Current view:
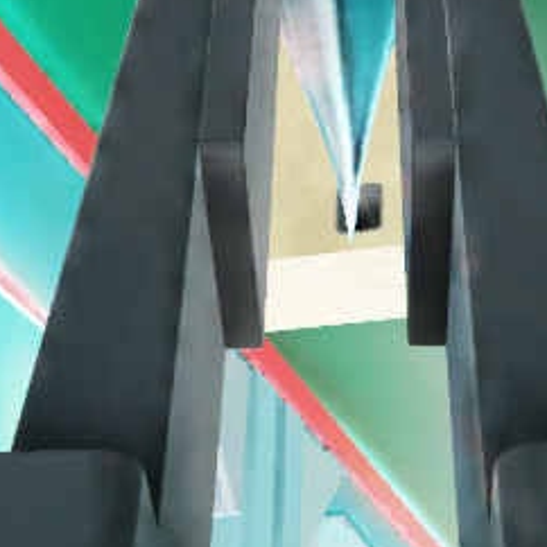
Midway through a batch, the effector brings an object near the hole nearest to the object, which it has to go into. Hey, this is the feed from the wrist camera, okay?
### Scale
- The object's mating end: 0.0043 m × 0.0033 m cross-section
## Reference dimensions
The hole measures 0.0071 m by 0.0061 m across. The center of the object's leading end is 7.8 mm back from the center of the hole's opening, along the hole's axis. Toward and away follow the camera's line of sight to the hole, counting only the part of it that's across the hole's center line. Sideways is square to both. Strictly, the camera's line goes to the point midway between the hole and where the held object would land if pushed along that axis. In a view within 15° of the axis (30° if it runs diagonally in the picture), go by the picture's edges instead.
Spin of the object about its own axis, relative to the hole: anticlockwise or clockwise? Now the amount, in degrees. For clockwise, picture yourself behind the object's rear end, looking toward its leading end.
anticlockwise, 11 deg
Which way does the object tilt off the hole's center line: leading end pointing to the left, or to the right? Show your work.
Leading end at x=350, y=232
30 mm back along its center line: x=342, y=96
If it were straight, that would be at x=285, y=103
The difference has a component of 54.7 px to the right
At about 8.9 px/mm, that's 54.7 / 8.9 = 6.1 mm
Its rear end leans asin(6.1 / 30) = 12° that way, so its leading end points to the left
Answer: left
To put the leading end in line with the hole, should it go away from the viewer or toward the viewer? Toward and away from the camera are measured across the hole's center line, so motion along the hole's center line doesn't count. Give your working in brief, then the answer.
Leading end at x=350, y=232, hole at x=359, y=208
Gap along the axis ≈ 7.8 mm
Pushed straight in, it lands at x=364, y=260
Its miss has a component of 48.8 px toward the viewer
Scale that way ≈ 6.15 px/mm
Offset = 48.8 / 6.15 = 7.9 mm
Answer: away
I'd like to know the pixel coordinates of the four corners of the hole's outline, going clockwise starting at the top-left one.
x=338, y=189, x=380, y=184, x=380, y=228, x=337, y=233
